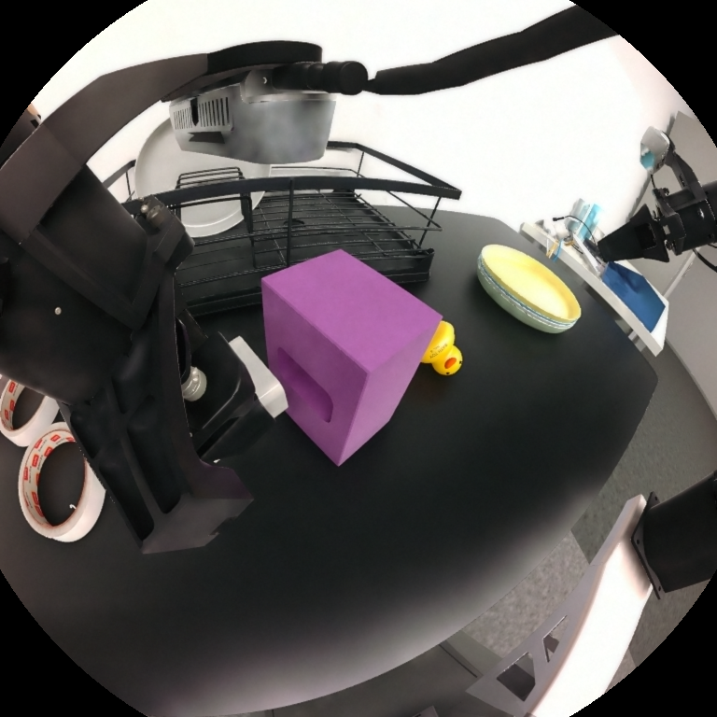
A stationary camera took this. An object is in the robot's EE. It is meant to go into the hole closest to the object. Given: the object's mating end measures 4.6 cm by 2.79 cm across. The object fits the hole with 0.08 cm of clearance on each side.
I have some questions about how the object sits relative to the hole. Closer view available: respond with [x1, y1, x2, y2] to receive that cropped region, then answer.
[170, 230, 390, 450]
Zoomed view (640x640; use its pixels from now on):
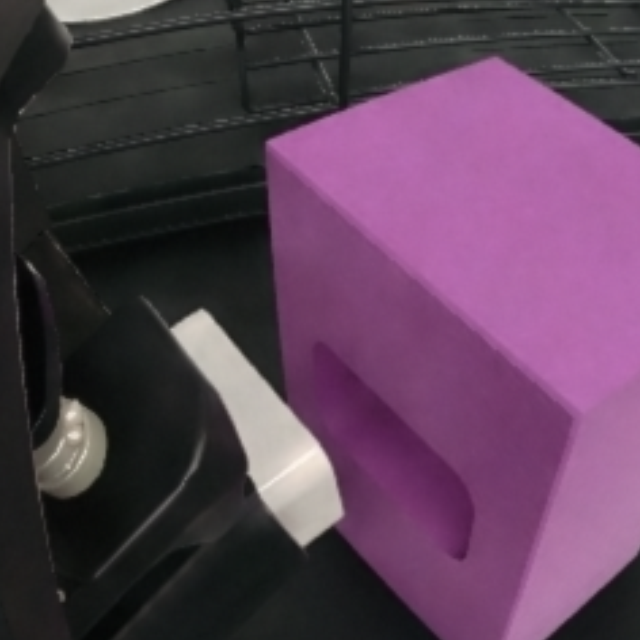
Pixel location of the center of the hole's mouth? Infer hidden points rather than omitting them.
(387, 452)
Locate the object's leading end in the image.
(269, 412)
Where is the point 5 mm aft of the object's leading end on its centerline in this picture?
(248, 426)
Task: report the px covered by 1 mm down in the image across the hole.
5.2
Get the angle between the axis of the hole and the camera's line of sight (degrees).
68.3 deg
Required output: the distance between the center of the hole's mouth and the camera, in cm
16.2 cm
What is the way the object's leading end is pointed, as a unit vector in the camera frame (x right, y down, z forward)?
[0.71, -0.53, 0.47]
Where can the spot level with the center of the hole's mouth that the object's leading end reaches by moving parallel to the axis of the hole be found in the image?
(328, 376)
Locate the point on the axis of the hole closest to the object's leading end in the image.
(328, 491)
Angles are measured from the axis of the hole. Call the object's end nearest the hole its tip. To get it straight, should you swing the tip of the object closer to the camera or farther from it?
farther
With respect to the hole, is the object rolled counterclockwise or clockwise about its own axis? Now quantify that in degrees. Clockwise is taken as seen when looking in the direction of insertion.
0.0 deg
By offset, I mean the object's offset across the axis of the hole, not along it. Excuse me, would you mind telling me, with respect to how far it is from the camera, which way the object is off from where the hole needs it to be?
Too far from the camera
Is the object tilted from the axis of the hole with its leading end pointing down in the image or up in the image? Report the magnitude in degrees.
up, 2.3 deg
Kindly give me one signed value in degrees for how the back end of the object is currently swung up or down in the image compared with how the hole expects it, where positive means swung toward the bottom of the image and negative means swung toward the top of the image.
+2.3°
